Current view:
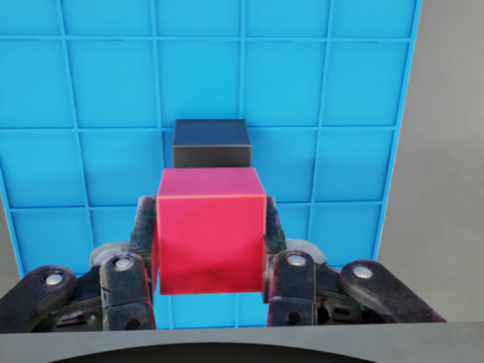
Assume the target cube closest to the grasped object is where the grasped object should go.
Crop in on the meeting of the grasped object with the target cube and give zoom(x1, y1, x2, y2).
zoom(90, 60, 340, 310)
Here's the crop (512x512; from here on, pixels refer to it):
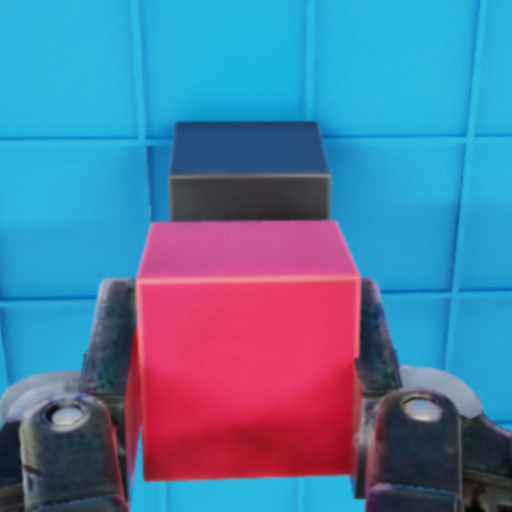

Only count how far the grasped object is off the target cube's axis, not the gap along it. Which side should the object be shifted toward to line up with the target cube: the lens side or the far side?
the far side

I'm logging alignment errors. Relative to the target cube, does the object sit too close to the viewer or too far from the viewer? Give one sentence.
It sits too close to the viewer.

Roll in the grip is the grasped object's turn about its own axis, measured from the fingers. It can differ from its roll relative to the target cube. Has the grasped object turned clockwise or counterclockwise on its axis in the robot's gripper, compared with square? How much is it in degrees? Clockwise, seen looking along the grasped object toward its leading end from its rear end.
0 deg

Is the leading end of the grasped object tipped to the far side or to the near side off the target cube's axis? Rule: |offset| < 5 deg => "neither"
Far side

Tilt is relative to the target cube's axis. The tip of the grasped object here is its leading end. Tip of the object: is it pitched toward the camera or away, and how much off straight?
Away, 10°
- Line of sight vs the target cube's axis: 26 deg
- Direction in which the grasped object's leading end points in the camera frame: [-0.09, -0.28, 0.96]
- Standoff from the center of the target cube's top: 29.6 mm
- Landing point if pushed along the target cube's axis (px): x=242, y=240
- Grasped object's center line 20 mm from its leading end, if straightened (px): x=247, y=365
